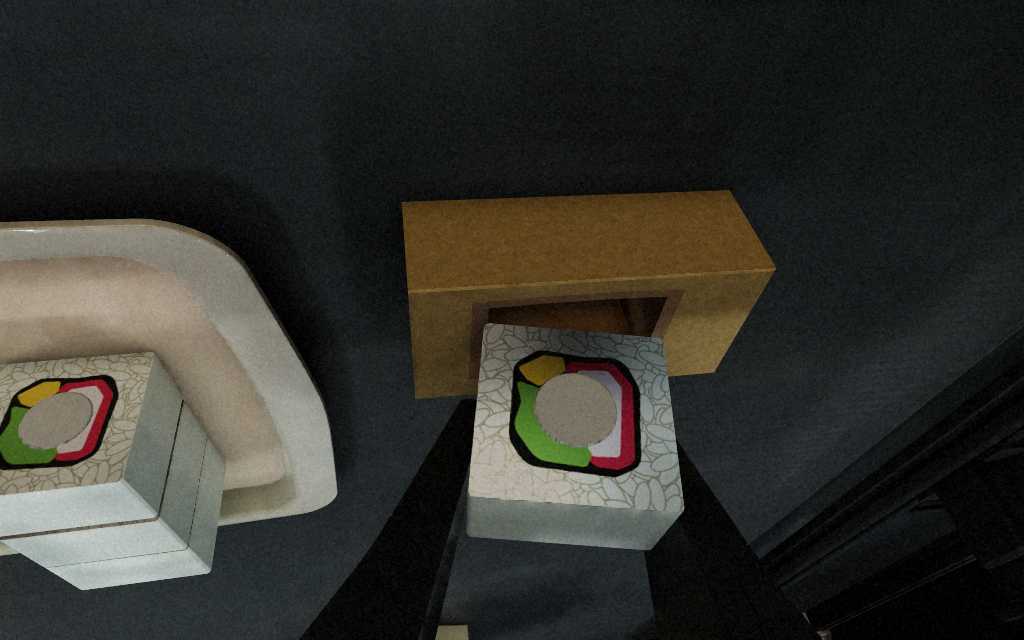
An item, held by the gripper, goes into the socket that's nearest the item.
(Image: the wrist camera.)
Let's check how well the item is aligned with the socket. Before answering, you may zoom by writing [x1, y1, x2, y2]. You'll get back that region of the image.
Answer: [380, 200, 750, 570]
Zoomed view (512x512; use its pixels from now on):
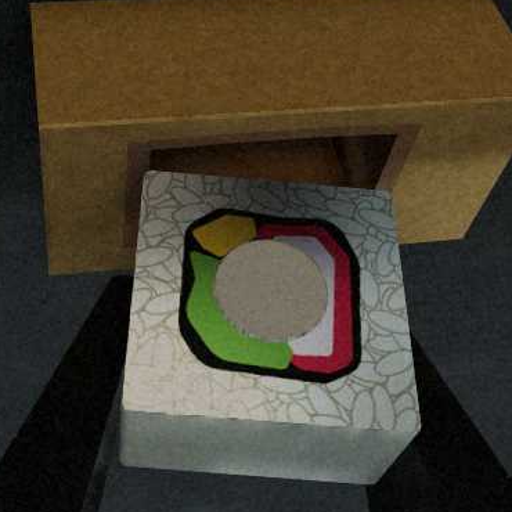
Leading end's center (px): (258, 219)
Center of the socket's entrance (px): (265, 188)
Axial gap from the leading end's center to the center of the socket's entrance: 9 mm
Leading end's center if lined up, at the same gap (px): (276, 229)
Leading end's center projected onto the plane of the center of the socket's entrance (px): (247, 178)
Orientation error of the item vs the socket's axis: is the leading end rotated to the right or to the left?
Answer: Right
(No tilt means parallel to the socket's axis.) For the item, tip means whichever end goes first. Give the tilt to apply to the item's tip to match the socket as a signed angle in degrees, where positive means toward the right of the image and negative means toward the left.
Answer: -12.0°
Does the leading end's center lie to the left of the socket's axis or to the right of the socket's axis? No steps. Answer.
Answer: Left
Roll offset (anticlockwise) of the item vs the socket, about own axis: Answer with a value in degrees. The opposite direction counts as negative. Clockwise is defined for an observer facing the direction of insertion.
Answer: +0.7
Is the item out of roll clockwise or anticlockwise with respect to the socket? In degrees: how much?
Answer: Anticlockwise, 0.7°
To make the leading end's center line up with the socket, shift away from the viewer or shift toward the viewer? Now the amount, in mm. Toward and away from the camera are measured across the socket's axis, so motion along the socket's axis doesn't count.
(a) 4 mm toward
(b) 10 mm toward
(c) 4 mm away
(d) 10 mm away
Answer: c
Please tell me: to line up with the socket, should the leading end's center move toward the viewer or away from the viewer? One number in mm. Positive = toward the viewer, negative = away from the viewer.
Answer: -4
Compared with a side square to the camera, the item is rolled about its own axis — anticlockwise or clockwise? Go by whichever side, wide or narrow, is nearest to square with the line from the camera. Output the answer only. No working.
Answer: Clockwise
